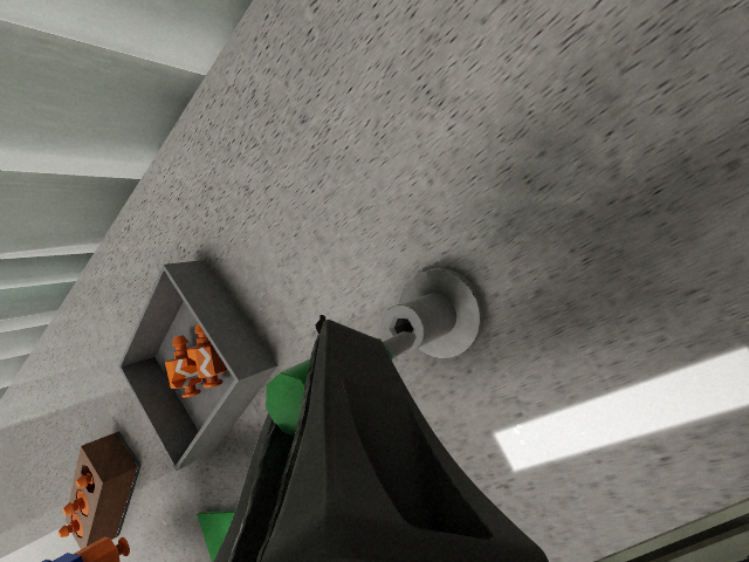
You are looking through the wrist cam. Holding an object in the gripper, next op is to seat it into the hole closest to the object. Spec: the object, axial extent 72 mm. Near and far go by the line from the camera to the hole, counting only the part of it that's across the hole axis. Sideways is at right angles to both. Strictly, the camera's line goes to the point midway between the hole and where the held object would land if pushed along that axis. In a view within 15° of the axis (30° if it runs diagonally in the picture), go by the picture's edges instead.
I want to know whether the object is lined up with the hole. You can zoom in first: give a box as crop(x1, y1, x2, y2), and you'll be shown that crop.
crop(360, 240, 530, 410)
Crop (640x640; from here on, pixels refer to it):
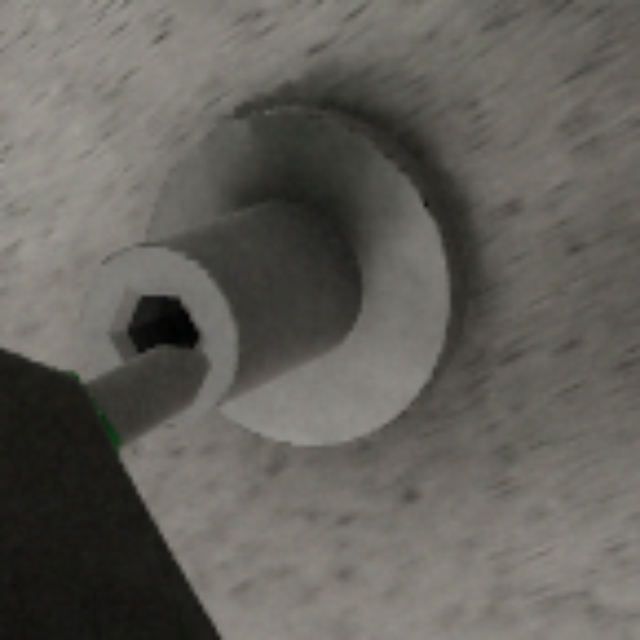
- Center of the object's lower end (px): (197, 363)
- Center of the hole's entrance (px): (156, 335)
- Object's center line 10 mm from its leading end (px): (153, 387)
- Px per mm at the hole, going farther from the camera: 6.9
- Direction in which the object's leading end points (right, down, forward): [0.50, -0.14, 0.85]
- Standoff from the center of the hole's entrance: 20 mm
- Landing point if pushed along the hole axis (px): (286, 322)
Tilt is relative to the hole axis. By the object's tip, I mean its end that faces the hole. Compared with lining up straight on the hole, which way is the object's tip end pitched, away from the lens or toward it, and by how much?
Away from the lens, 4°
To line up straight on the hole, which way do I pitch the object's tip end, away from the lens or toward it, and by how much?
Toward the lens, 4°
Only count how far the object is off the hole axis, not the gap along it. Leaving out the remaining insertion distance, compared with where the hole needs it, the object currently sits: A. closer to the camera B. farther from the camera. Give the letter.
A
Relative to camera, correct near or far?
Far
